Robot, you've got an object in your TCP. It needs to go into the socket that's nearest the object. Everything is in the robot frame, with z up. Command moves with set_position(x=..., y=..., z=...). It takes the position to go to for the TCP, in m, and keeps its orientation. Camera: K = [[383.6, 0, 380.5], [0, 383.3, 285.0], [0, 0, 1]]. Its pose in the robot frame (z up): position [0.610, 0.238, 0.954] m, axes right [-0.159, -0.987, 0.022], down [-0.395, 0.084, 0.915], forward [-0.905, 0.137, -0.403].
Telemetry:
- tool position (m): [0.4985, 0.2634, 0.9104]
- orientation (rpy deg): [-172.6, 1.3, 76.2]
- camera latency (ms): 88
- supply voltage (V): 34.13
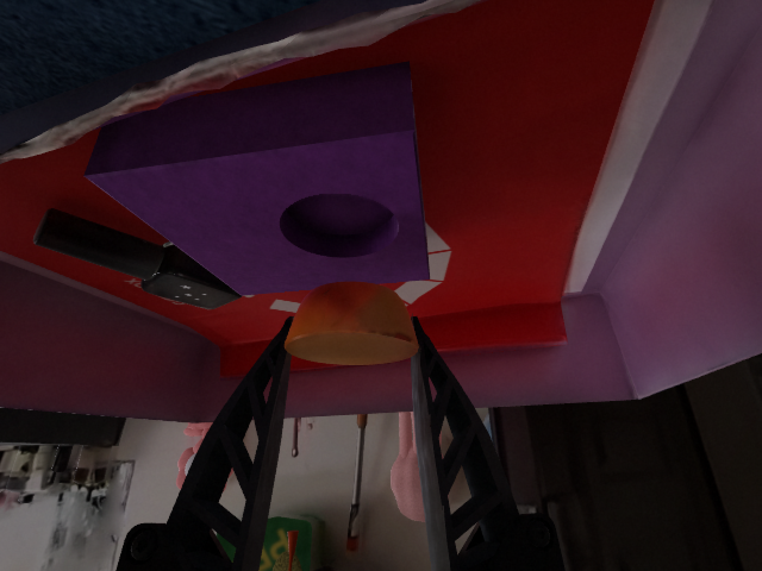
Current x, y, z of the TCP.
[0.4985, 0.2634, 0.9104]

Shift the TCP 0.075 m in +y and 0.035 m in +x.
set_position(x=0.5335, y=0.3384, z=0.9104)
